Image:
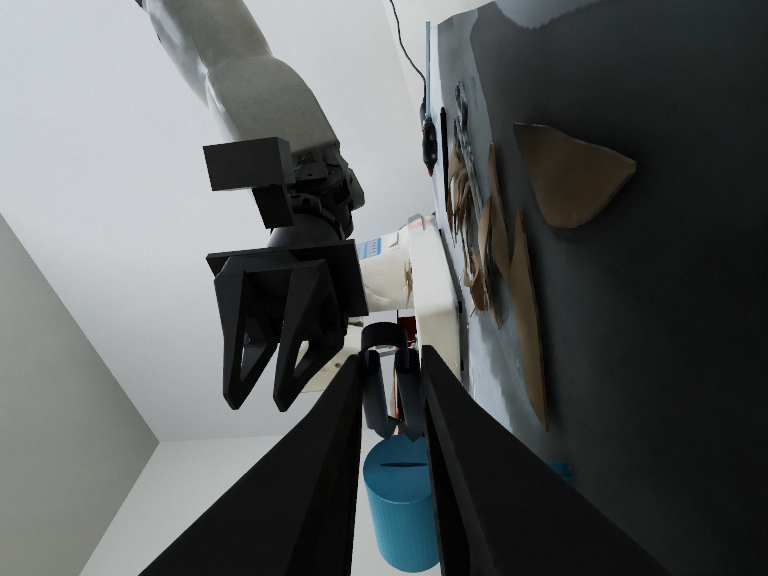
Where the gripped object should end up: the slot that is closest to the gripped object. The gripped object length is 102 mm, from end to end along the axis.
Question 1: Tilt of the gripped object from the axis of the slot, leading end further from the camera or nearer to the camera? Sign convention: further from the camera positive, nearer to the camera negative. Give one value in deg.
30

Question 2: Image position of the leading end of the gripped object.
[400, 441]

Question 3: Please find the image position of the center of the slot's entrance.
[403, 464]

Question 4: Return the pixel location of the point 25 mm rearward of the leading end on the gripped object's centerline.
[398, 425]

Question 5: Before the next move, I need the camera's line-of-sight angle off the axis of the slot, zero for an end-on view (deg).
41

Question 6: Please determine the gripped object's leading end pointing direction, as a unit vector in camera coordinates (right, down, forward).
[0.08, 0.60, 0.80]

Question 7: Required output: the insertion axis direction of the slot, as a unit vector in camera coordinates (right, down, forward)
[0.12, 0.91, 0.40]

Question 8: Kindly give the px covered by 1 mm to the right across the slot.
2.1

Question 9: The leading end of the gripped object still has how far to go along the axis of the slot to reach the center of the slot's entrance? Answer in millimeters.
14.3 mm

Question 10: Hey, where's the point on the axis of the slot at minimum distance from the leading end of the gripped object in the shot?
[400, 442]

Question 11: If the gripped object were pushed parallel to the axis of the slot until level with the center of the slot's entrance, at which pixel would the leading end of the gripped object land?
[403, 463]

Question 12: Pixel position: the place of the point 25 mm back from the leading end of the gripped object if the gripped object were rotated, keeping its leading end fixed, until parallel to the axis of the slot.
[394, 399]

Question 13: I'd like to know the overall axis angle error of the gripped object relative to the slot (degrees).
30
